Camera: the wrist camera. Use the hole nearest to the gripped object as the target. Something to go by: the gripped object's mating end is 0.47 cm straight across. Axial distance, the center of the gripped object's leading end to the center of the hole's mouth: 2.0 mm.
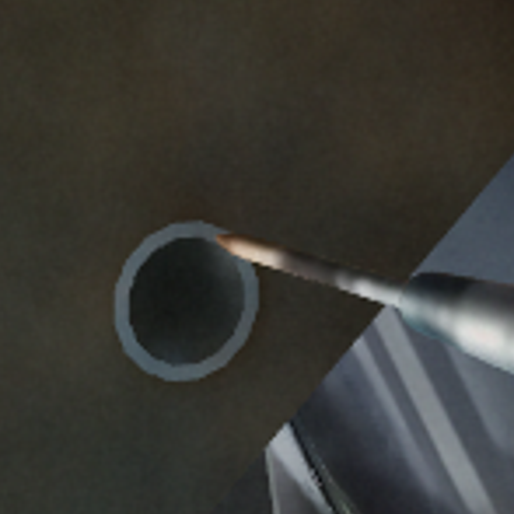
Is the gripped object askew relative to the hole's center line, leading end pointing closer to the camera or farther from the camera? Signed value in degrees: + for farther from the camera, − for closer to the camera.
-5
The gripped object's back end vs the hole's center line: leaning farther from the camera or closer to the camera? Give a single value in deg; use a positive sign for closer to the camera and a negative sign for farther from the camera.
-5
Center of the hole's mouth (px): [186, 301]
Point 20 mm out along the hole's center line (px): [322, 354]
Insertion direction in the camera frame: [-0.44, -0.15, 0.89]
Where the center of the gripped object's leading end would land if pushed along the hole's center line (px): [205, 233]
